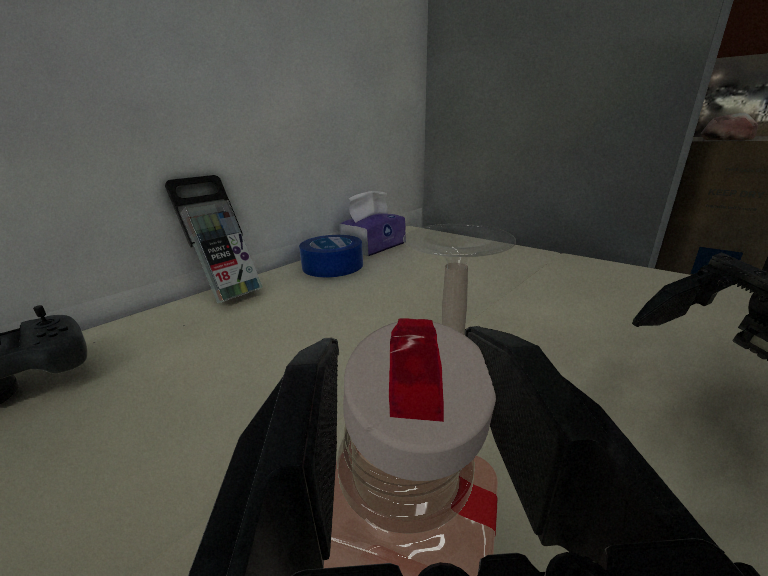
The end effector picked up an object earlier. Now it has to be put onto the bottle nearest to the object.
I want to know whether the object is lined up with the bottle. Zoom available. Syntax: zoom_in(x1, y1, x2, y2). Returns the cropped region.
zoom_in(280, 260, 540, 520)
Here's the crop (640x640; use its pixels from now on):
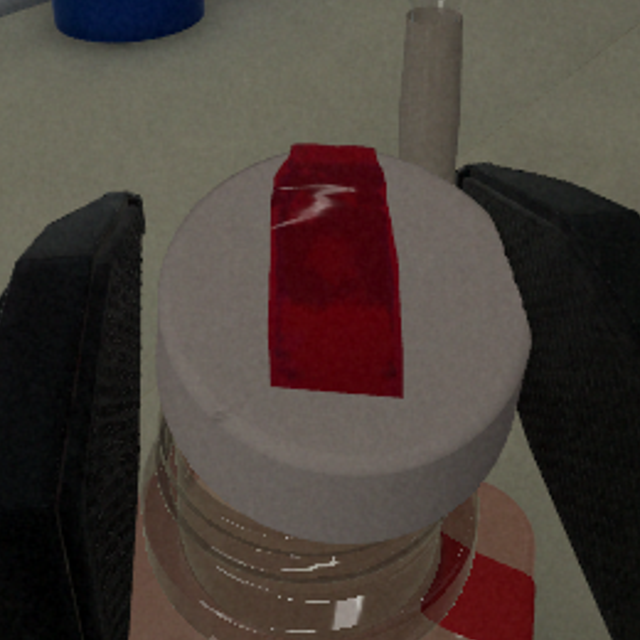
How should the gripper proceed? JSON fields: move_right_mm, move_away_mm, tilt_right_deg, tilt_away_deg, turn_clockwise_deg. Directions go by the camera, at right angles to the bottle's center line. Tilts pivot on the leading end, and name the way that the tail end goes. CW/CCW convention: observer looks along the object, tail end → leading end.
{"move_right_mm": -3.2, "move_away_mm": 0.6, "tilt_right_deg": -3, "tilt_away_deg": 19, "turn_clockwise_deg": 0}
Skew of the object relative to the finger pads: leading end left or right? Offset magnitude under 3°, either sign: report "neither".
neither
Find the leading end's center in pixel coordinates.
(335, 353)
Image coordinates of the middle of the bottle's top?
(307, 405)
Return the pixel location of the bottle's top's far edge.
(308, 306)
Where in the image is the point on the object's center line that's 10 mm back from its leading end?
(340, 304)
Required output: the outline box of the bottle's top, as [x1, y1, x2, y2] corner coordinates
[157, 307, 461, 537]
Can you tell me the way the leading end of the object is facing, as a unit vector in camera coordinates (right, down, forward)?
[0.01, 0.73, 0.68]
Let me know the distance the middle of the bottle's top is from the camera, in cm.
11.1 cm
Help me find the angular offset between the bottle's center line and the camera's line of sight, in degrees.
45
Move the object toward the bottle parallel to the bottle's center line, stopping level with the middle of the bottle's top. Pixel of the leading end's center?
(335, 409)
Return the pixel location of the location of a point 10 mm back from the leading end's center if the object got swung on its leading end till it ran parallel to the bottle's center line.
(335, 280)
